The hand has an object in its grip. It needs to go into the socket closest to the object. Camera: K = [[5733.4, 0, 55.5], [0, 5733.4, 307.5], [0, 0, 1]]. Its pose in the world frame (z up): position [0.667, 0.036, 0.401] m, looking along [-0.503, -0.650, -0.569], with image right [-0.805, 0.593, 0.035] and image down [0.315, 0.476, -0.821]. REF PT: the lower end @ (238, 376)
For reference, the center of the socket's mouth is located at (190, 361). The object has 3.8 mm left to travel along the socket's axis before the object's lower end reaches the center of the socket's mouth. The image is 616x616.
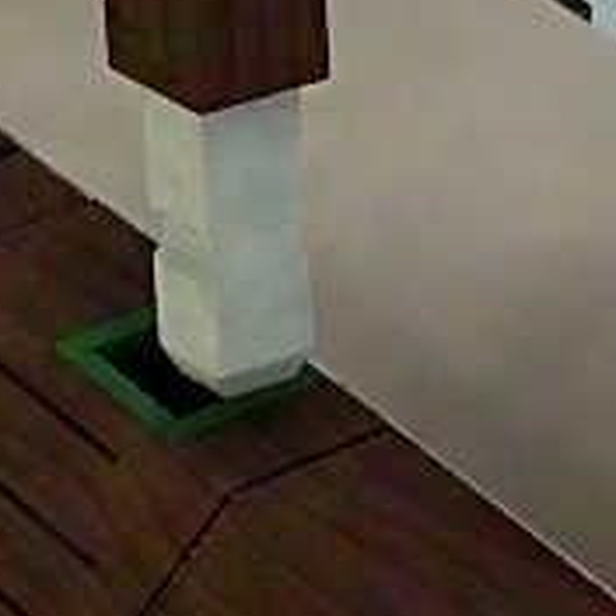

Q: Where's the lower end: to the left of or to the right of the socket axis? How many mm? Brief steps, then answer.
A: Lower end at (238, 376), socket at (190, 361)
Gap along the axis ≈ 3.8 mm
Pushed straight in, it lands at (236, 405)
Its miss has a component of 49.0 px to the right
Scale that way ≈ 9.46 px/mm
Offset = 49.0 / 9.46 = 5.2 mm
Answer: Right, 5.2 mm
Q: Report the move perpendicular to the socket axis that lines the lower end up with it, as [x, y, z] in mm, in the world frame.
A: [-0.9, -9.2, 0.0]
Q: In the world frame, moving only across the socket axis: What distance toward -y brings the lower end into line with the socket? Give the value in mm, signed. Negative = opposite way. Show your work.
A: Move to the right ≈ -5.2 mm, along [-0.77, 0.64, 0.00]
Move further from the camera ≈ 7.6 mm, along [-0.64, -0.77, 0.00]
y: -5.2 × 0.64 + 7.6 × -0.77 = -9.2 mm
Answer: 9.2
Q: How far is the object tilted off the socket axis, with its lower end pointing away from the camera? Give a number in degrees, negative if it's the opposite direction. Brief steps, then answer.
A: If it were straight, the object would be seen about 55° from end-on
It's seen about 66° from end-on
Its tail end leans 66 - 55 = 11° further from the camera, so its lower end points nearer to the camera
Answer: -11
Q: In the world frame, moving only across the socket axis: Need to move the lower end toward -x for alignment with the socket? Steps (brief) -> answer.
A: Move to the right ≈ -5.2 mm, along [-0.77, 0.64, 0.00]
Move further from the camera ≈ 7.6 mm, along [-0.64, -0.77, 0.00]
x: -5.2 × -0.77 + 7.6 × -0.64 = -0.9 mm
Answer: Yes
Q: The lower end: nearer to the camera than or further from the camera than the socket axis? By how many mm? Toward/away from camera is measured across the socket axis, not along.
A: Nearer, 7.6 mm
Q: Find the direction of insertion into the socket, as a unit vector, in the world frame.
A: [0.00, 0.00, -1.00]
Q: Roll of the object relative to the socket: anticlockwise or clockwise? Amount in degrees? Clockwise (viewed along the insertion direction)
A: Clockwise, 6 deg
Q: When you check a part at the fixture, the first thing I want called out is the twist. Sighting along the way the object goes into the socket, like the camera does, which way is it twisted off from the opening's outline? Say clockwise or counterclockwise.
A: clockwise
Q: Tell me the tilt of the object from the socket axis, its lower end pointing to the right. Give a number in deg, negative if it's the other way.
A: 7
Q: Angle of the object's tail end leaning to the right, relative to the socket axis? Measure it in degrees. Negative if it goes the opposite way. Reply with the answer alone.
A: -7
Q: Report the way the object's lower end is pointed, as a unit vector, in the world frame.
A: [0.03, 0.22, -0.97]
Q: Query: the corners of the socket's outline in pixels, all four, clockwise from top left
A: (97, 350), (202, 308), (283, 372), (178, 415)
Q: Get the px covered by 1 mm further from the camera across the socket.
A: 5.4
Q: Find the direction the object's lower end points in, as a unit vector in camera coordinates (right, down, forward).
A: [0.07, 0.92, 0.40]
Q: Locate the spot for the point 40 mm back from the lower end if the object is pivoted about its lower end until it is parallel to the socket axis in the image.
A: (259, 52)
